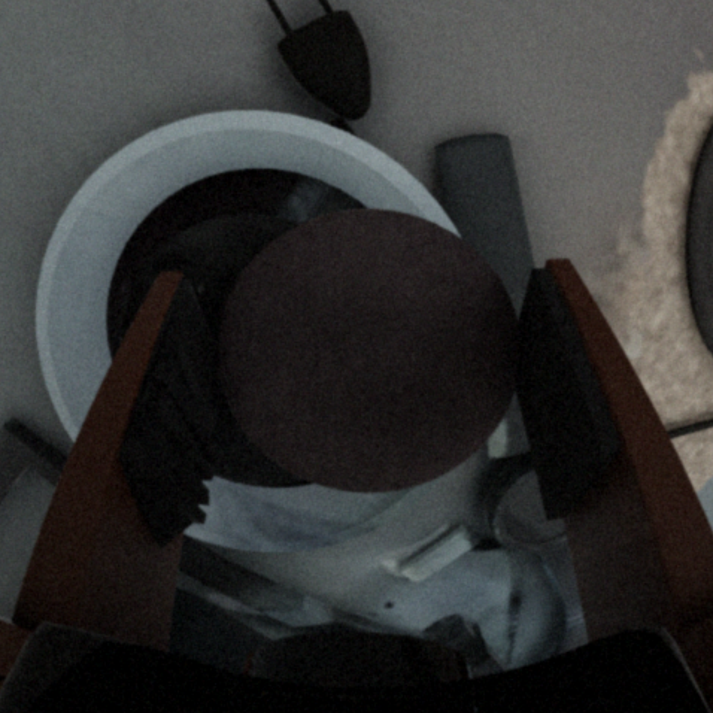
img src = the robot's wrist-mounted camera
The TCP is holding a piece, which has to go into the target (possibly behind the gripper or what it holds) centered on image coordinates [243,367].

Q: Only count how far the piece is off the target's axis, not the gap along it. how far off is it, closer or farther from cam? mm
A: closer, 13 mm
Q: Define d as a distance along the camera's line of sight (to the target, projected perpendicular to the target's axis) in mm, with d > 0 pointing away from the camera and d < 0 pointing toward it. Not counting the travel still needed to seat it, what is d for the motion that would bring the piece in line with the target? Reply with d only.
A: 13
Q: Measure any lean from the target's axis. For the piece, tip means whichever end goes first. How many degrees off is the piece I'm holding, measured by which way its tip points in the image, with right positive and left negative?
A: 3.6°
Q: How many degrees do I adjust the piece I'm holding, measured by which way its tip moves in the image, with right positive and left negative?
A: -3.6°
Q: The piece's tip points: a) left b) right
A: b
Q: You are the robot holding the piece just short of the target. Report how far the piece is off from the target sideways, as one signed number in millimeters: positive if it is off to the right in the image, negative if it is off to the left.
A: +25 mm
